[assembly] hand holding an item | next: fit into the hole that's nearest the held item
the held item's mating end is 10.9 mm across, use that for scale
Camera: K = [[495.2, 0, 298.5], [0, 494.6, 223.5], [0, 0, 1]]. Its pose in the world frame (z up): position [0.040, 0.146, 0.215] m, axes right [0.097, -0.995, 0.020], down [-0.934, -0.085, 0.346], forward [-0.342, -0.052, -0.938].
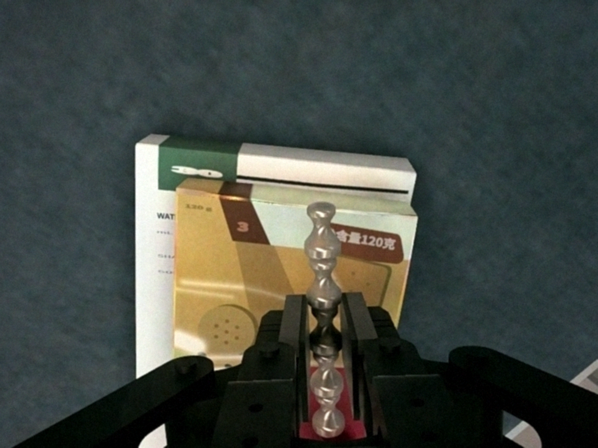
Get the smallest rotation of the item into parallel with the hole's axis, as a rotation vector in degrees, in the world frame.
[0, -1, -8]
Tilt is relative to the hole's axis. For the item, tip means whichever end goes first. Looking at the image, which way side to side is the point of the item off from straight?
Right
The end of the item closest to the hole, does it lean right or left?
It leans right.
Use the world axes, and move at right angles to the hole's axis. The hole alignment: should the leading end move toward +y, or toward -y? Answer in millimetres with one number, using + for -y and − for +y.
3.6
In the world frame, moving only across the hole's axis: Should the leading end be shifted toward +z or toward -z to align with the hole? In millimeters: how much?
+z, 0.4 mm
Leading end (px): [328, 427]
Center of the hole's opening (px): [338, 434]
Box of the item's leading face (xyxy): [312, 416, 344, 439]
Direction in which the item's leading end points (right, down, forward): [0.05, 0.94, 0.33]
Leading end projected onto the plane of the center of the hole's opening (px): [327, 432]
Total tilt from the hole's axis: 8 degrees
